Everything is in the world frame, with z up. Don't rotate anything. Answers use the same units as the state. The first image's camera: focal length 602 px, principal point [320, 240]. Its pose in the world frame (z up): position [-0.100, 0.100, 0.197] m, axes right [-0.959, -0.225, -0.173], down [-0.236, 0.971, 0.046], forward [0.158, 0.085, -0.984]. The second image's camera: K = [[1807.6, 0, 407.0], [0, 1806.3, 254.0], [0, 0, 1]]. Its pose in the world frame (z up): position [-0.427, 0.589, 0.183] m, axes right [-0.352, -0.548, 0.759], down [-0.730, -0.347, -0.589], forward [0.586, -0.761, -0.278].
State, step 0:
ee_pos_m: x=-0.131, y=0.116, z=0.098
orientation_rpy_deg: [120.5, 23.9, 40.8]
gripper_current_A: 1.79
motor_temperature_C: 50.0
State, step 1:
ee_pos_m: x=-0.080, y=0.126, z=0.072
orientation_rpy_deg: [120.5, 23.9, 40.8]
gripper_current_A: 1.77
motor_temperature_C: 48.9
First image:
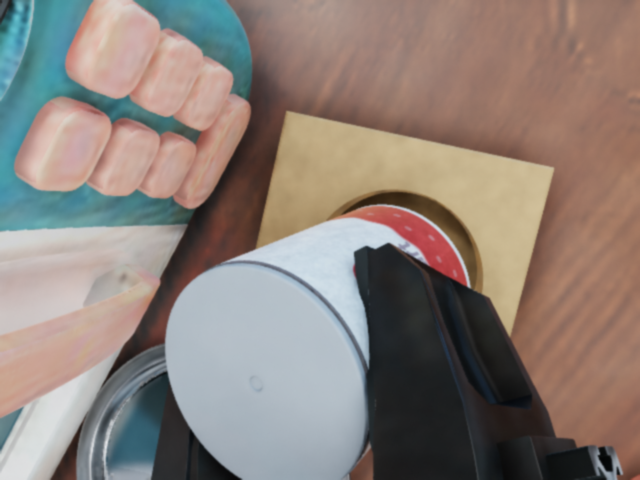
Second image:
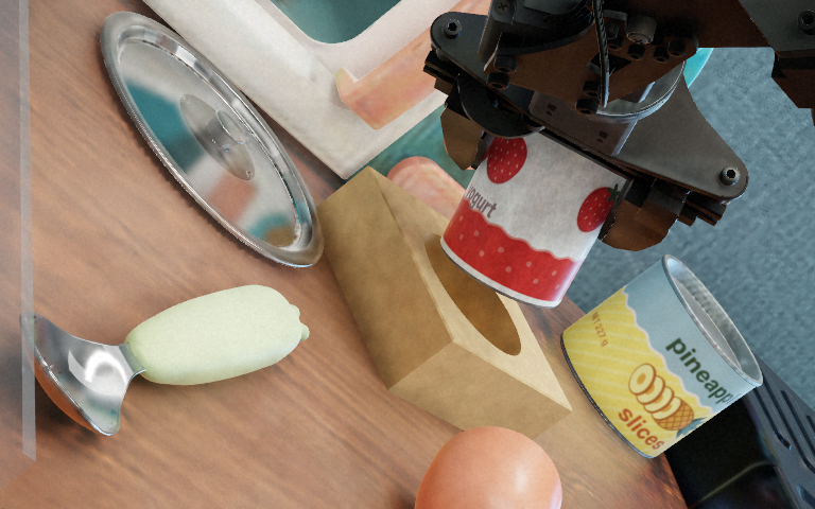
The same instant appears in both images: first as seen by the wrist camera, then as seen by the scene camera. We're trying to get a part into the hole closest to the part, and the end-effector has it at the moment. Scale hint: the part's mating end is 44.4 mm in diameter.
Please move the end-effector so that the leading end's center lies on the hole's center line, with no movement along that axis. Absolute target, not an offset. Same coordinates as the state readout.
x=-0.080, y=0.125, z=0.072

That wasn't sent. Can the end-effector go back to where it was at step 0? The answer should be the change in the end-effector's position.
x=-0.051, y=-0.010, z=0.026
